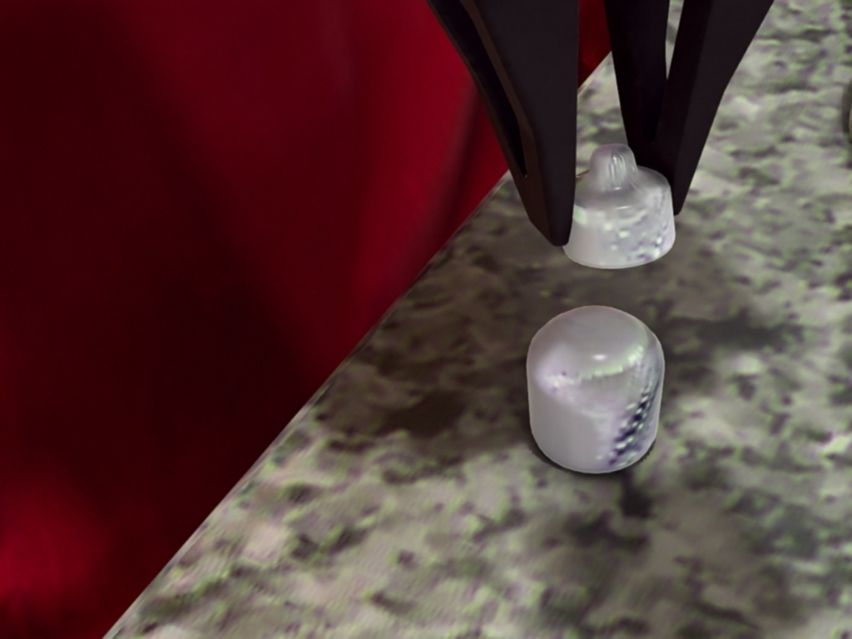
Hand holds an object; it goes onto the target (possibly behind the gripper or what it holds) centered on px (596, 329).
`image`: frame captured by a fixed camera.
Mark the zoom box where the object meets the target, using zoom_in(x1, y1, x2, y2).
zoom_in(470, 90, 780, 400)
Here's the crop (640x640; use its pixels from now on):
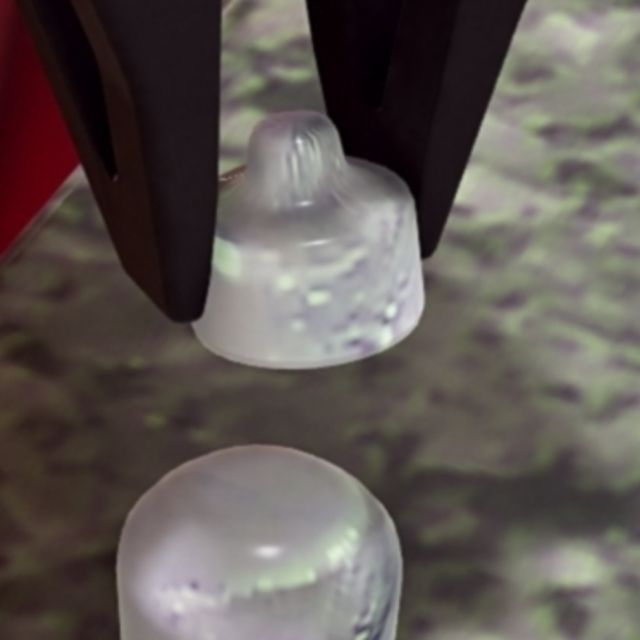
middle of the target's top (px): (260, 493)
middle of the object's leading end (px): (307, 319)
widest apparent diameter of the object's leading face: 234 px
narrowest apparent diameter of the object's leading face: 104 px
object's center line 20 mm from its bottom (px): (292, 132)
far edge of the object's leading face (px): (310, 268)
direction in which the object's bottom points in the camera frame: [0.12, 0.87, 0.48]
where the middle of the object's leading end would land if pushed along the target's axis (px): (301, 495)
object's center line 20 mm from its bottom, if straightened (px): (313, 154)
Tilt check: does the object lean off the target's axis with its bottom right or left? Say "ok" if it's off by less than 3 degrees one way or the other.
right
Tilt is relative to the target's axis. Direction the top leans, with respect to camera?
Away from the camera.
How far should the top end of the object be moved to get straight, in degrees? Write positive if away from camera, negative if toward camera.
-12°
